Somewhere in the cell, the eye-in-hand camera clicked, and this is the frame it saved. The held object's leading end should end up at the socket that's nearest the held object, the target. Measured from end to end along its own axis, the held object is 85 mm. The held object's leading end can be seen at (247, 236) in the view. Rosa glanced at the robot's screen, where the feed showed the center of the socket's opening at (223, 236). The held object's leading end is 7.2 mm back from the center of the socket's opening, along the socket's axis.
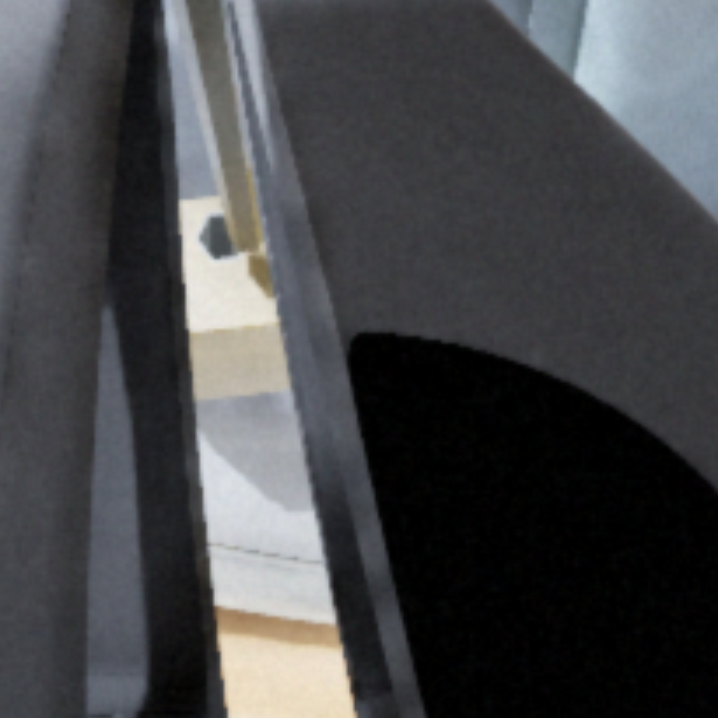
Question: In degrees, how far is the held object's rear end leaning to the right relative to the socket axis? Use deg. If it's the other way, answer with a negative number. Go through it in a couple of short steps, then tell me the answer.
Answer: Leading end at (247, 236)
50 mm back along its center line: (213, 44)
If it were straight, that would be at (258, 19)
The difference has a component of 44.4 px to the left
At about 10.82 px/mm, that's 44.4 / 10.82 = 4.1 mm
Its rear end leans asin(4.1 / 50) = 5° that way, so its leading end points to the right
Final answer: -5
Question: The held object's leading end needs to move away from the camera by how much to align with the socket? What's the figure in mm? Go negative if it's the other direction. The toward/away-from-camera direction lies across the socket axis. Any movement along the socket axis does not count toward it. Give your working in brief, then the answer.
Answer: Leading end at (247, 236), socket at (223, 236)
Gap along the axis ≈ 7.2 mm
Pushed straight in, it lands at (246, 254)
Its miss has a component of 18.5 px nearer to the camera
Scale that way ≈ 5.99 px/mm
Offset = 18.5 / 5.99 = 3.1 mm
Final answer: +3.1
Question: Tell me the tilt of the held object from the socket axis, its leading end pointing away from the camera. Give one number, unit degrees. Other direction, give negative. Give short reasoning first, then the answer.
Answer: Leading end at (247, 236)
50 mm back along its center line: (213, 44)
If it were straight, that would be at (258, 19)
The difference has a component of 24.1 px nearer to the camera
At about 8.57 px/mm, that's 24.1 / 8.57 = 2.8 mm
Its rear end leans asin(2.8 / 50) = 3° that way, so its leading end points further from the camera
Final answer: +3
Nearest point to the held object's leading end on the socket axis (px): (222, 216)
